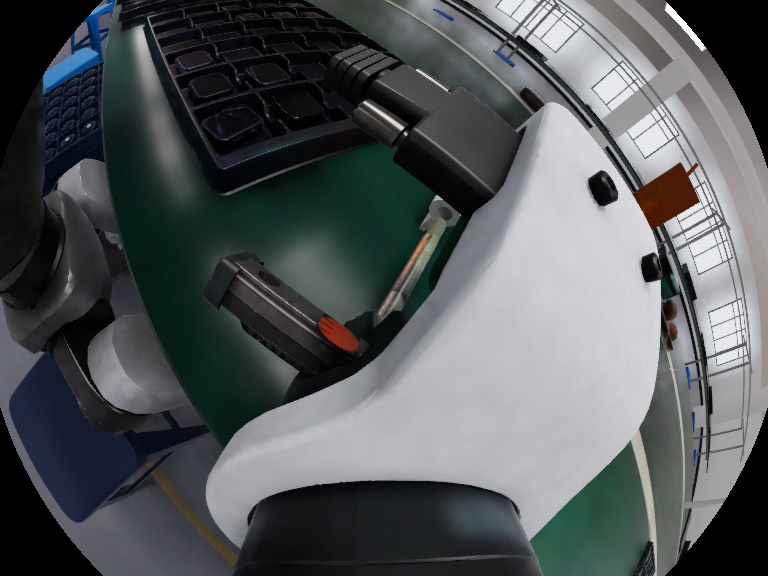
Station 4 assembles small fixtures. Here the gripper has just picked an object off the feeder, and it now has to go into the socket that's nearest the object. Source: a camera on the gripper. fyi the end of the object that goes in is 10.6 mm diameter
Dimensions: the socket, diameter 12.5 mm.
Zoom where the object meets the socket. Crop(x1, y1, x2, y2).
crop(400, 190, 500, 290)
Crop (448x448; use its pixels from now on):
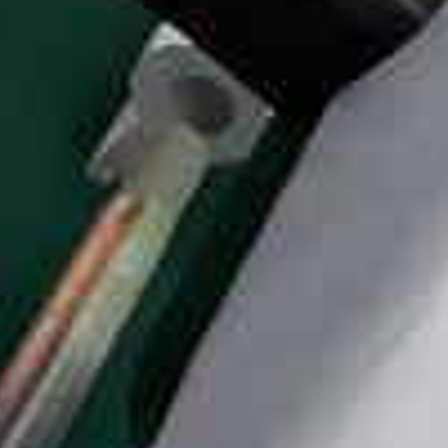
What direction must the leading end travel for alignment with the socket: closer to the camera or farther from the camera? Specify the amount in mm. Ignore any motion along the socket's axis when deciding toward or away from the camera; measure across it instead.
farther, 7 mm
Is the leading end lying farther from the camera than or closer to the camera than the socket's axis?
closer
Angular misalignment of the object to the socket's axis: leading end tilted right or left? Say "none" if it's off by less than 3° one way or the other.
none
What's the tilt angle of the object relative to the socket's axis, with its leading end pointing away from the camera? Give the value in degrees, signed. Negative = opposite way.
-5
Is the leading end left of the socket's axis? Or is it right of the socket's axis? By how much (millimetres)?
right, 1 mm
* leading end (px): (181, 143)
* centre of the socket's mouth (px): (198, 105)
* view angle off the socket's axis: 40°
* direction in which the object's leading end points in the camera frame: [0.48, -0.77, 0.43]
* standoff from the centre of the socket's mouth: 18 mm
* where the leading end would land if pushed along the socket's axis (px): (217, 78)
